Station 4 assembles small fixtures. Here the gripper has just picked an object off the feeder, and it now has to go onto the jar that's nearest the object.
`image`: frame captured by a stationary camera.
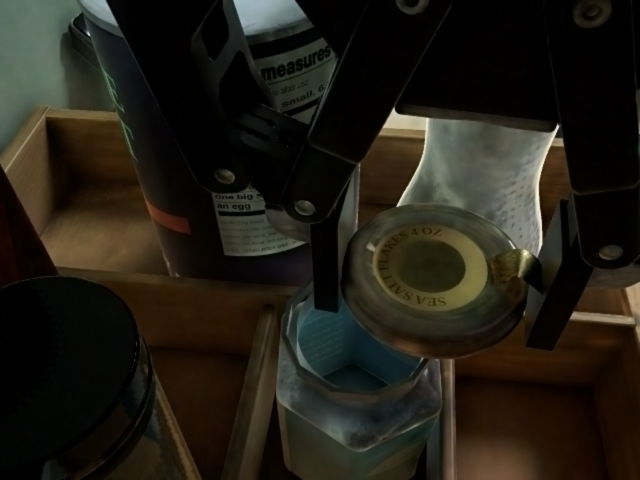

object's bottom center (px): x=431, y=280
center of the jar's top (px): x=359, y=324
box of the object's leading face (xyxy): [340, 216, 526, 360]
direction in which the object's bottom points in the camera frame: [0.02, 0.68, 0.73]
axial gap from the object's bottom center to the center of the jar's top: 11.7 mm
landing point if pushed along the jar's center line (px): x=427, y=306
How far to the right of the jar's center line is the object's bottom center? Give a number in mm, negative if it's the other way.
18.1
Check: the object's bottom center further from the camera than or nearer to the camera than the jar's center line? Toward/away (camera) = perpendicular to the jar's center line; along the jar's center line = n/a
further
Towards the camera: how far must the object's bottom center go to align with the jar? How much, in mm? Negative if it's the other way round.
9.4
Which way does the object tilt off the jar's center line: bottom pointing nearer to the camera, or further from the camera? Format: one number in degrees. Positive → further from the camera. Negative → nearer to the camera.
-1
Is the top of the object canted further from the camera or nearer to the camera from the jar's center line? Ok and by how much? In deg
further, 1°
